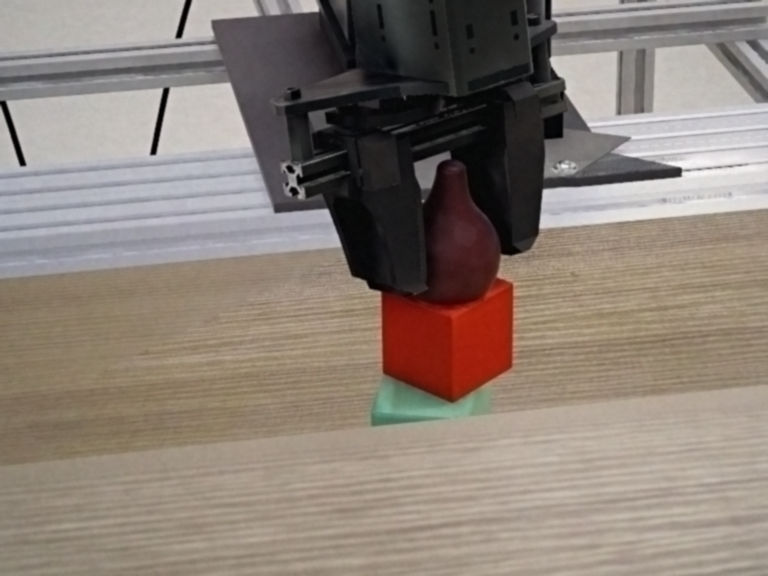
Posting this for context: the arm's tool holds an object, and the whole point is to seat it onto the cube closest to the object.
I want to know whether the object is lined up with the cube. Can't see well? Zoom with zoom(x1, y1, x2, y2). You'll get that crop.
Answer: zoom(350, 110, 570, 330)
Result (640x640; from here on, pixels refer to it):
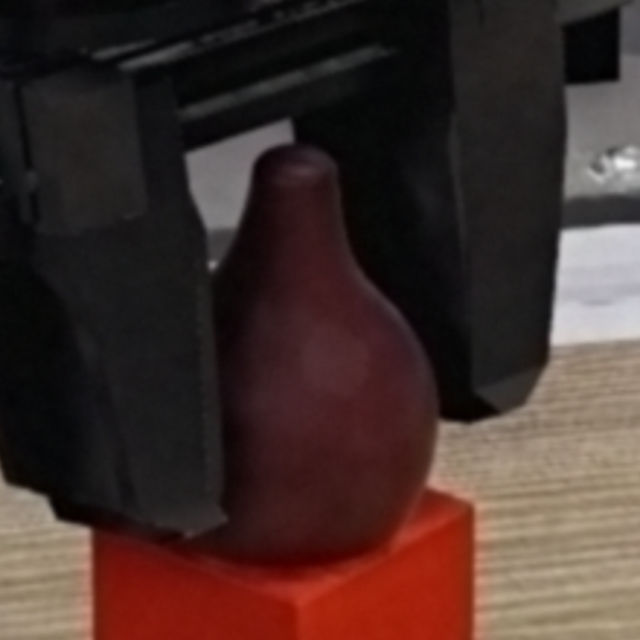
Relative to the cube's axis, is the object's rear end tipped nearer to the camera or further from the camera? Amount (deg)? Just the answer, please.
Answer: nearer, 4°
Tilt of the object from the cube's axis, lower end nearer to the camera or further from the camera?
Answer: further
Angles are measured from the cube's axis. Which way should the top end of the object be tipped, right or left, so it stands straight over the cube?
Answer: It should be tipped left.
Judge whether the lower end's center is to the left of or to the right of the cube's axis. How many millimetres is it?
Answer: left, 0.6 mm
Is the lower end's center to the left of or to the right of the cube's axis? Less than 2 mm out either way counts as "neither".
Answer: neither
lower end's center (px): (274,499)
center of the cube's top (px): (280,511)
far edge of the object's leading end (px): (274,429)
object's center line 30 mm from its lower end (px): (290,239)
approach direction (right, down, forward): [0.02, 0.90, 0.44]
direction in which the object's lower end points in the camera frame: [-0.04, 0.86, 0.50]
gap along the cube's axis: 1.6 mm
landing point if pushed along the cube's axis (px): (274,512)
